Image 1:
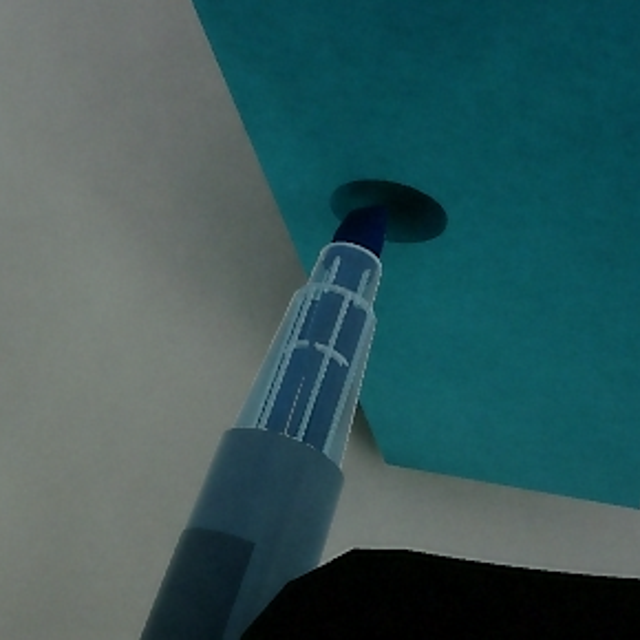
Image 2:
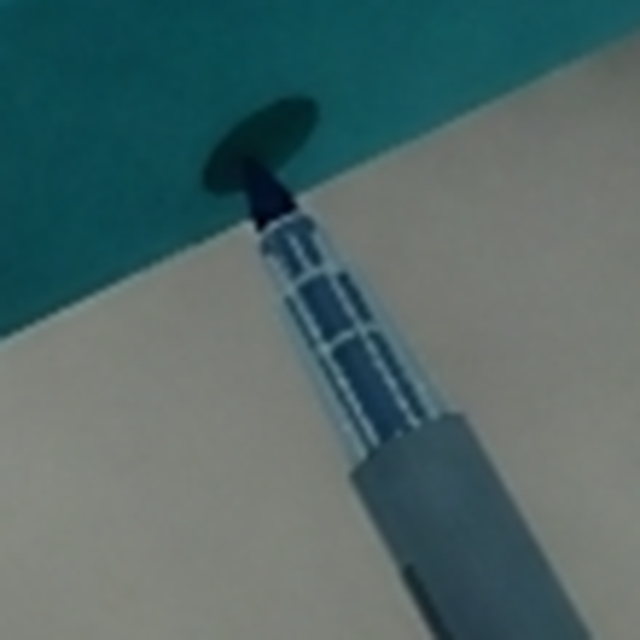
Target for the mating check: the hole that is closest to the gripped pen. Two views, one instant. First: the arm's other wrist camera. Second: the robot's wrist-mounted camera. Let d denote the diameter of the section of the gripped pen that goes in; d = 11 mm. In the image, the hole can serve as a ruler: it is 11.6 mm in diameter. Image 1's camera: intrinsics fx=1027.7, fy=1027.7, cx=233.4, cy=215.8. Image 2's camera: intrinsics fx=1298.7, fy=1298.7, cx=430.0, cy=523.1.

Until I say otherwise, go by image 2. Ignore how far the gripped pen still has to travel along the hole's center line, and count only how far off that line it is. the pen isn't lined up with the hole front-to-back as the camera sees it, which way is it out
back, away from the camera
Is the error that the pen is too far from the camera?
Yes
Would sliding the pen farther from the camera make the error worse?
Yes
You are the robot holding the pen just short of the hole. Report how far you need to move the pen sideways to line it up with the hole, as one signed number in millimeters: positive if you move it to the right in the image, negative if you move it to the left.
+1.8 mm
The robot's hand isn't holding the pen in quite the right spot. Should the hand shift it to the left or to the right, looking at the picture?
It should shift it to the right.
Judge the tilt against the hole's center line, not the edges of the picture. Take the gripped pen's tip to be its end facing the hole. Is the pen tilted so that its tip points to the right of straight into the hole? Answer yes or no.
yes
